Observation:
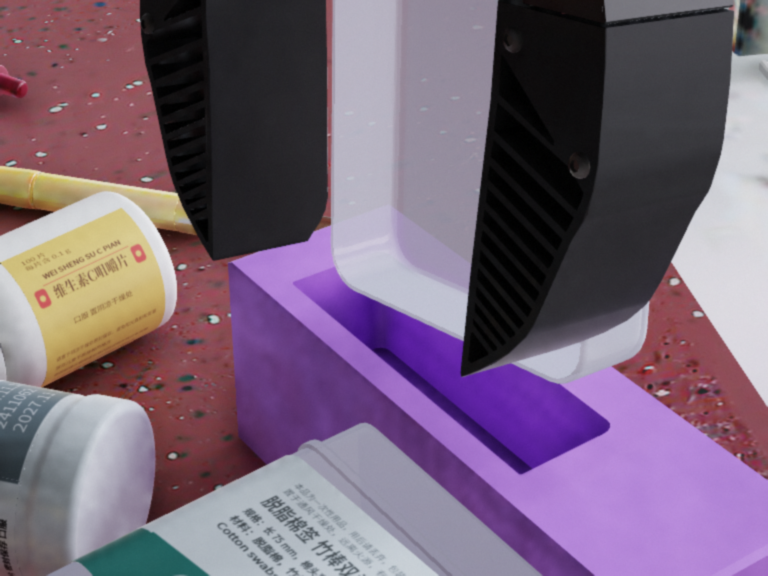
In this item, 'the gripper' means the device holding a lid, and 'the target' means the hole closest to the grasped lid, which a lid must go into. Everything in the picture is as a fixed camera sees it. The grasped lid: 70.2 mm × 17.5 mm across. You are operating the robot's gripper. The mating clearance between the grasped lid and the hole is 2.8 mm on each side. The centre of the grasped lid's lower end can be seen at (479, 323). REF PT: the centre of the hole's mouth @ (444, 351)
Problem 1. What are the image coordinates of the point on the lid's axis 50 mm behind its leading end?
(490, 64)
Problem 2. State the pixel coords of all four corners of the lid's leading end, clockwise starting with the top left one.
(340, 285), (405, 267), (633, 366), (566, 390)
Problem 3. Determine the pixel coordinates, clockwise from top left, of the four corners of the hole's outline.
(291, 282), (381, 248), (617, 428), (519, 474)
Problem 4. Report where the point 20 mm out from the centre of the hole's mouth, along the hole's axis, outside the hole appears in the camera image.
(446, 265)
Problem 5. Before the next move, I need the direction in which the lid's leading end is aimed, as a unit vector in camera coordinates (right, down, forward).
[-0.02, 0.93, 0.36]
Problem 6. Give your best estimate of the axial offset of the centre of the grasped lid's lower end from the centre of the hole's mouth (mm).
11.9 mm
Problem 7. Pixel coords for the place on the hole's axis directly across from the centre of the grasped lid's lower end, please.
(445, 301)
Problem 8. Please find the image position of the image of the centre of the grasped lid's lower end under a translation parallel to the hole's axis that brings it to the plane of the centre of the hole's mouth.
(477, 374)
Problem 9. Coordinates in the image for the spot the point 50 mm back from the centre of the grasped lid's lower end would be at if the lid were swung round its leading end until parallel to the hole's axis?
(488, 86)
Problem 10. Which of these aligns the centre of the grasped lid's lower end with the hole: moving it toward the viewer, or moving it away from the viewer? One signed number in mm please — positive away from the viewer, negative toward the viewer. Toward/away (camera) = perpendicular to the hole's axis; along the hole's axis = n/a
7.2
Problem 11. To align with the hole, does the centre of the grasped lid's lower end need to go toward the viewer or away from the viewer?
away
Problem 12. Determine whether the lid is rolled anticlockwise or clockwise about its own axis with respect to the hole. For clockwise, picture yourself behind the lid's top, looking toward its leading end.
anticlockwise
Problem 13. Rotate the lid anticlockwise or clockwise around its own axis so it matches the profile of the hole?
clockwise
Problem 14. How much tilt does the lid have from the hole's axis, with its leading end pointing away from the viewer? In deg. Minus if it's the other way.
-13
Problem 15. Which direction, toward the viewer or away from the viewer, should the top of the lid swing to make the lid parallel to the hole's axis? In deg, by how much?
toward, 13°
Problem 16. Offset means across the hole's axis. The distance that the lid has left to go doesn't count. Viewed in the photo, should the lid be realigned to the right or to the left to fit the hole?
Left
